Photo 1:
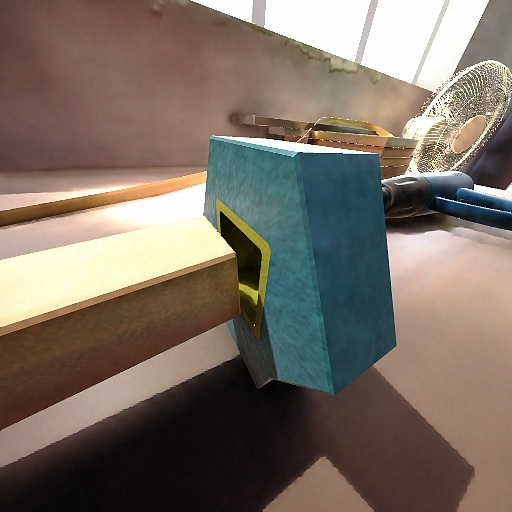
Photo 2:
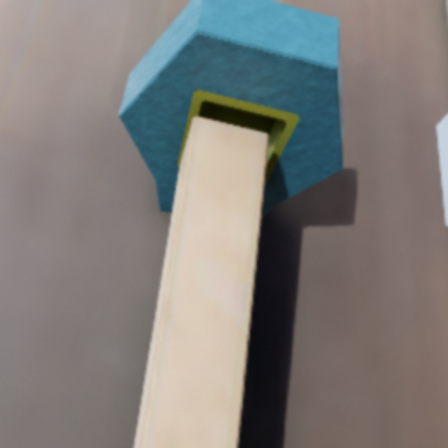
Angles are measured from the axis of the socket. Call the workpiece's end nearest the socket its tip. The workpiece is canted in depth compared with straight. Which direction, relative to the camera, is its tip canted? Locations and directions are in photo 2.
Toward the camera
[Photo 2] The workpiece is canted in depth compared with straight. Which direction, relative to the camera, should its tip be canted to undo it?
Away from the camera
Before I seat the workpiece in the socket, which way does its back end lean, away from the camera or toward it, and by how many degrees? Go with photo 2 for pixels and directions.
Away from the camera, by 5 degrees.
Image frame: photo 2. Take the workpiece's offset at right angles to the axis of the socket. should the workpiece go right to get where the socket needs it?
yes
